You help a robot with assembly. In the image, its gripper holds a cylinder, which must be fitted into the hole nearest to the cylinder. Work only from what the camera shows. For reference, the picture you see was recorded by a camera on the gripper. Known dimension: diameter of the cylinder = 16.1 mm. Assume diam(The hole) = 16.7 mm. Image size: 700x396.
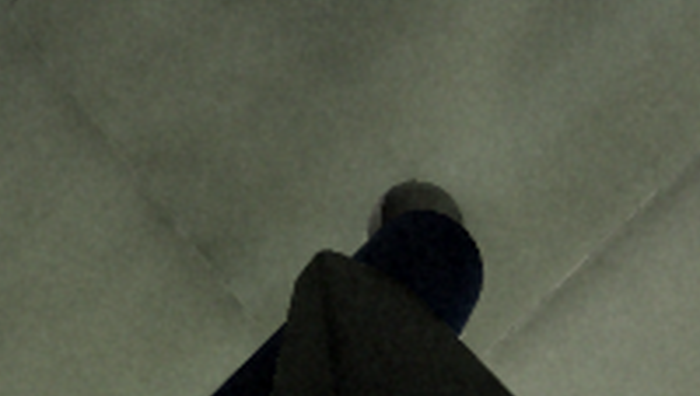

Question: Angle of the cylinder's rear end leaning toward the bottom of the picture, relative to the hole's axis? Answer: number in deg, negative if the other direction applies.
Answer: 8

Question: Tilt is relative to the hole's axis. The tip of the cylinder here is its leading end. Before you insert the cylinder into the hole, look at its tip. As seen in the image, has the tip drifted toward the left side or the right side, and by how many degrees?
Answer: The right side, 9 degrees

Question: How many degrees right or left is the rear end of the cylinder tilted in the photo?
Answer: 9° left.

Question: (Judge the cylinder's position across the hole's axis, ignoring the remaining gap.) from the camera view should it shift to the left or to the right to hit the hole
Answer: to the left

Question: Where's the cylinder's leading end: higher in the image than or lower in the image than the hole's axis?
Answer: Higher

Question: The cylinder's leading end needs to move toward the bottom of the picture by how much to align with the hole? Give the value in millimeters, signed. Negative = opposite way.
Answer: 1.4
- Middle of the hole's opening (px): (415, 229)
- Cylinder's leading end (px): (425, 268)
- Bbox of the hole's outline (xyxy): [368, 180, 463, 279]
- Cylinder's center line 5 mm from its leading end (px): (414, 283)
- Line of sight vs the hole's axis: 12 degrees

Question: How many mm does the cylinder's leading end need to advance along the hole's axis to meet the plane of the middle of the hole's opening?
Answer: Can't tell exactly from nearly end-on: probably 21 to 37 mm. A side view would settle it.
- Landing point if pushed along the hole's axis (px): (447, 222)
